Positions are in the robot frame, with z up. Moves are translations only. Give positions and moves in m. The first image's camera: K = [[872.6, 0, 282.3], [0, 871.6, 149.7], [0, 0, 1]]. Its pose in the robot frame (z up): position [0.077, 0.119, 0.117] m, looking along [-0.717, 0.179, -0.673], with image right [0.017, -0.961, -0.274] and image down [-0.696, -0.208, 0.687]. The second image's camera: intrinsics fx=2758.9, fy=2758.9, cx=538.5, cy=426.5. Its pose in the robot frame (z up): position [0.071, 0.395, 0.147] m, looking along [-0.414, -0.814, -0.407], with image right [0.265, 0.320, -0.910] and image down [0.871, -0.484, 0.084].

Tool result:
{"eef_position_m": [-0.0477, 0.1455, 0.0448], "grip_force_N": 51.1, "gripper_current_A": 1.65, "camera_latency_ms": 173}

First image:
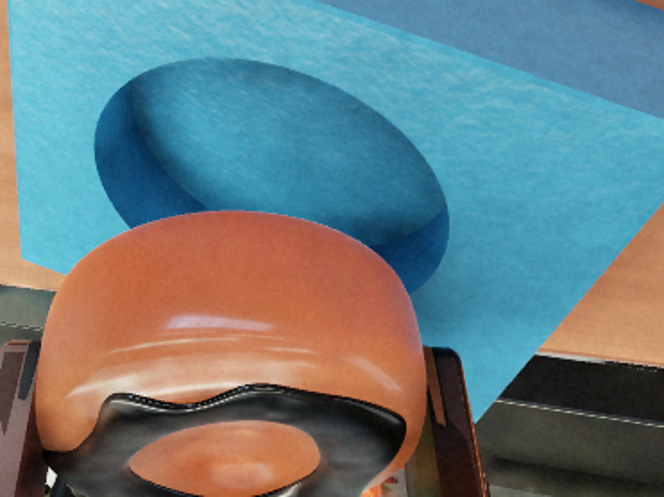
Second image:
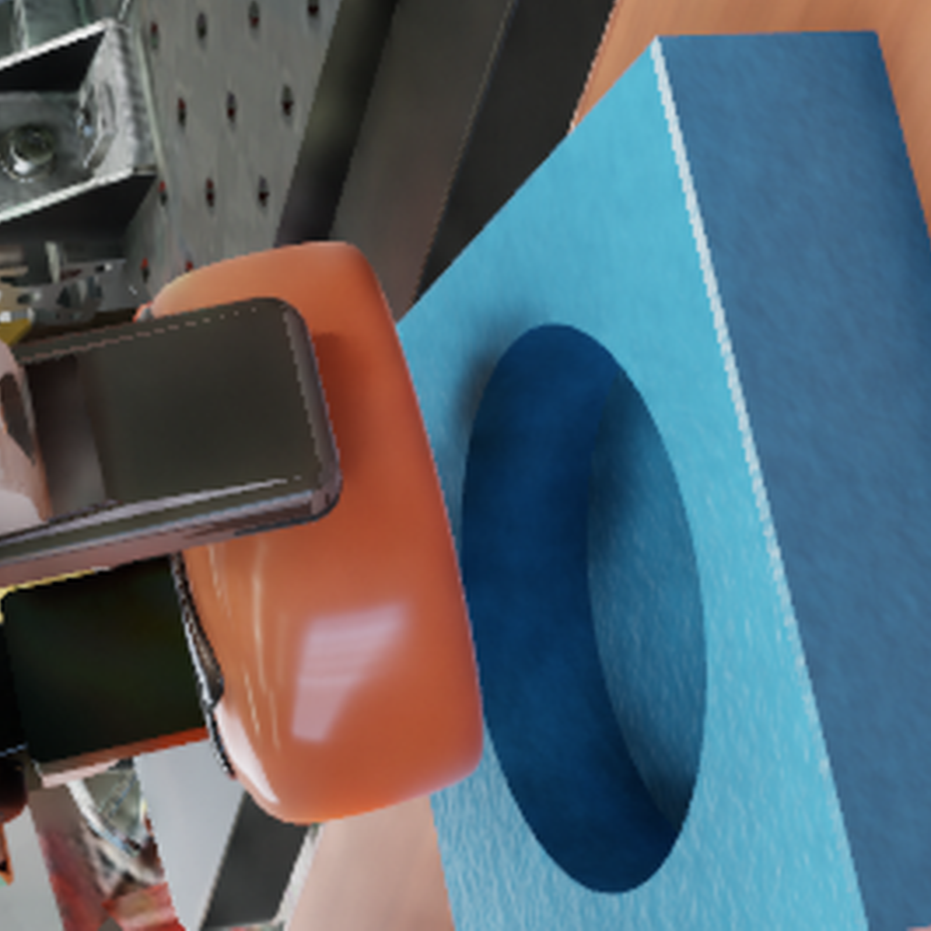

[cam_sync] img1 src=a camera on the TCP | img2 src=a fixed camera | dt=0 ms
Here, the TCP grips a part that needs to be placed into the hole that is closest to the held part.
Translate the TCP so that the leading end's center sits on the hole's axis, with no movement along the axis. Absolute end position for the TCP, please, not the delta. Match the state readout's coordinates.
[-0.0342, 0.1444, 0.0448]

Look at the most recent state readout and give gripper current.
1.65 A
